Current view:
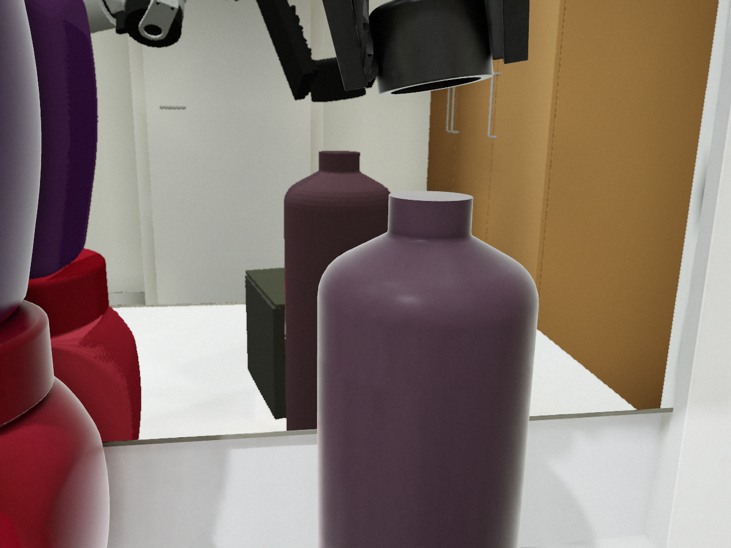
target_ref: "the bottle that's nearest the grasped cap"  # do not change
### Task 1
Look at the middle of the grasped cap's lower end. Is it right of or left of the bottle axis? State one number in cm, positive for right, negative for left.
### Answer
0.00

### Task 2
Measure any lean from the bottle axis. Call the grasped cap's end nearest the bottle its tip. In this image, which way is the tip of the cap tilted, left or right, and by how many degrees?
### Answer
Right, 10 degrees

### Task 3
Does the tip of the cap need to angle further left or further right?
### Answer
Further left

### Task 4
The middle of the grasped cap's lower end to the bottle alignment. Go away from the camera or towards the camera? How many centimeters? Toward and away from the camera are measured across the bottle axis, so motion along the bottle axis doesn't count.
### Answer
Can't tell exactly from this view: somewhere between 0.40 cm towards and 0.70 cm away. I'd look again from closer, or from another side.

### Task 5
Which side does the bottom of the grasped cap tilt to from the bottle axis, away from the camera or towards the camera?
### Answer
towards
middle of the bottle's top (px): (430, 195)
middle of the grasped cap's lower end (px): (435, 85)
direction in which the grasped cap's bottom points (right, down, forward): [0.15, 0.97, 0.18]
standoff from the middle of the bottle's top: 3.27 cm
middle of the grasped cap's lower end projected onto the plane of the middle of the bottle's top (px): (430, 196)
